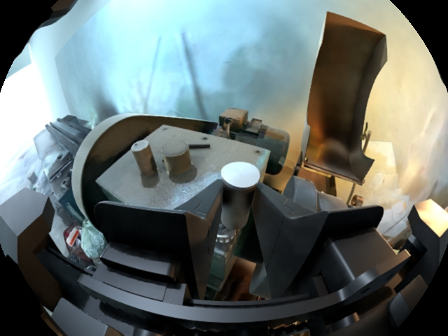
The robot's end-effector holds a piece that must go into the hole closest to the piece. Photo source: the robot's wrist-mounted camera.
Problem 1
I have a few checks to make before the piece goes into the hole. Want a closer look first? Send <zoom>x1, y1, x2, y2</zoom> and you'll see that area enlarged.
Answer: <zoom>180, 150, 280, 250</zoom>
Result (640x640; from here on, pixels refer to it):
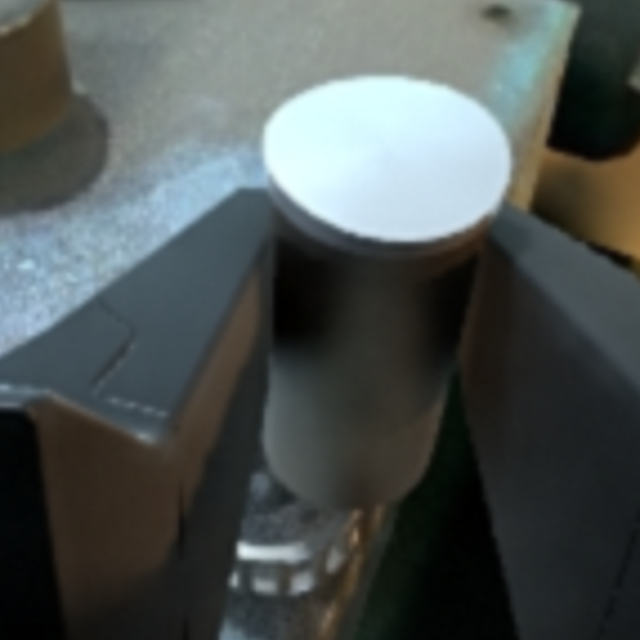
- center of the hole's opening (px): (269, 475)
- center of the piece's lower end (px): (347, 441)
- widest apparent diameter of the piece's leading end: 168 px
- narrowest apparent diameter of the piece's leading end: 138 px
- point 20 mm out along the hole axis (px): (268, 395)
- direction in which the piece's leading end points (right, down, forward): [-0.03, 0.78, 0.63]
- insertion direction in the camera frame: [-0.01, 0.73, 0.68]
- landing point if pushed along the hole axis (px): (341, 487)
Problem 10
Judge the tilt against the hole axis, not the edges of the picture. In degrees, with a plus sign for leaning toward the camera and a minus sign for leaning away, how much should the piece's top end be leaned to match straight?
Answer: +4°
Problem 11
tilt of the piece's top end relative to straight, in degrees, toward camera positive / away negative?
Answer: -4°
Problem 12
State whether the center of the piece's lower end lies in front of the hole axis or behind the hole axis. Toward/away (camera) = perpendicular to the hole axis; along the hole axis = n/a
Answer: in front
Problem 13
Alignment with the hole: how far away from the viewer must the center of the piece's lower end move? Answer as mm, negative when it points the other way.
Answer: +1.1
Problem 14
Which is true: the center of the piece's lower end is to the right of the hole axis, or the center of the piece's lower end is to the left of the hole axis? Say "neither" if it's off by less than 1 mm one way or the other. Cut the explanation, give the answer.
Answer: right
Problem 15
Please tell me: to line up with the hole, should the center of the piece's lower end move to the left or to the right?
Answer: left
